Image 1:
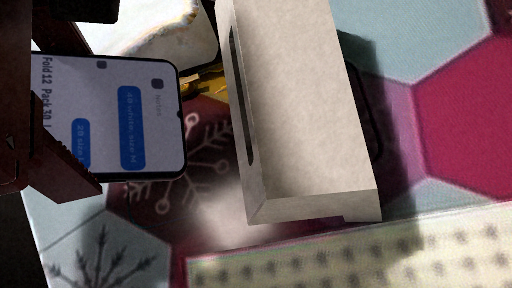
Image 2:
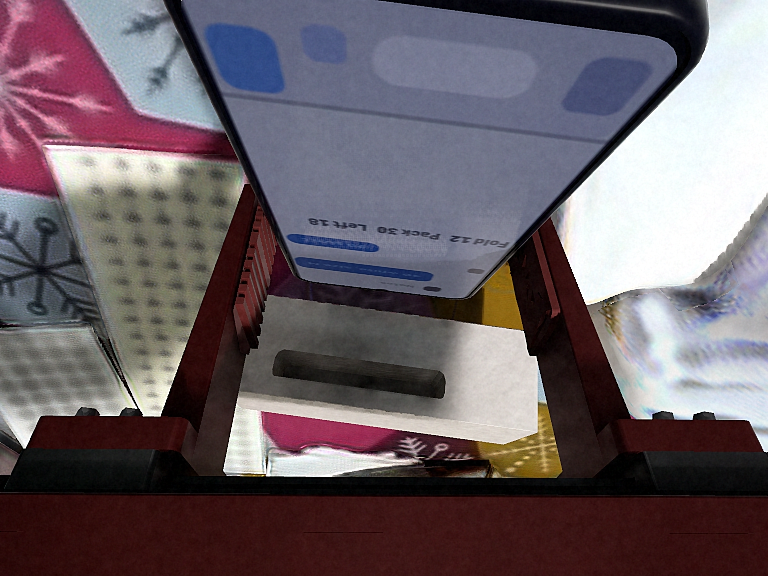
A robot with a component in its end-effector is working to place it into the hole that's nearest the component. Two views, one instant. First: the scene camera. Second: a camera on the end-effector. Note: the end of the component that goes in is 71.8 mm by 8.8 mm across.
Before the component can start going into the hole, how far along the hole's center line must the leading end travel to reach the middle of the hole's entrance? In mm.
26 mm

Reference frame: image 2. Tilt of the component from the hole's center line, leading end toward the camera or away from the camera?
Away

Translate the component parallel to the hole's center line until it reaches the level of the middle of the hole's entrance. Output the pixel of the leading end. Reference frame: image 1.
(229, 115)

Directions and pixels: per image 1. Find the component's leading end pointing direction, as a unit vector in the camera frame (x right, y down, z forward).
[0.93, 0.01, 0.36]

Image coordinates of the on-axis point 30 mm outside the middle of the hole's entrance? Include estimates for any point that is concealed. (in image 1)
(179, 96)

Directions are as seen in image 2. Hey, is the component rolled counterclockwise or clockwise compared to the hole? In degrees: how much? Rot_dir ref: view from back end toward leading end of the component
Counterclockwise, 1.4°

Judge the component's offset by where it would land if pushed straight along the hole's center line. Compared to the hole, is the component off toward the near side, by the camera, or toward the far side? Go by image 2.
Toward the far side, 32 mm.

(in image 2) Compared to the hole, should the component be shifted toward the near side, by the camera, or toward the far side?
Toward the near side, 32 mm.

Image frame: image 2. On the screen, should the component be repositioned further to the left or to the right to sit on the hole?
It should be repositioned further to the left.

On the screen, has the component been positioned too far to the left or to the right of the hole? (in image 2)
It has been positioned too far to the right.

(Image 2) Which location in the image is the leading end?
(382, 282)

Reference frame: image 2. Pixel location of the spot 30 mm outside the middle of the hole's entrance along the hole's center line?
(360, 355)

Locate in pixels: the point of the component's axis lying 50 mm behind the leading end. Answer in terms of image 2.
(390, 241)

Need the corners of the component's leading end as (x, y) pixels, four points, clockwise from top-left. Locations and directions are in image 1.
(179, 65), (189, 168), (186, 174), (176, 73)

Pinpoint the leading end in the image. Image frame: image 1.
(182, 118)

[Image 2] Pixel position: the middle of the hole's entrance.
(359, 373)

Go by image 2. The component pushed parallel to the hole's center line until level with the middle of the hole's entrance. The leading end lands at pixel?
(379, 305)

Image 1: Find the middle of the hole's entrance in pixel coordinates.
(240, 93)

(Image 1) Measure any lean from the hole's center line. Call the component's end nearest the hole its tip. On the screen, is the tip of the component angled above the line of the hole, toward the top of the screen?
No

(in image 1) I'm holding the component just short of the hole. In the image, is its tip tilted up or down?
Down

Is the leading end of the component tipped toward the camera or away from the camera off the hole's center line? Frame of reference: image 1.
Away

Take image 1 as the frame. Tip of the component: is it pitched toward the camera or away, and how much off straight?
Away, 7.4°
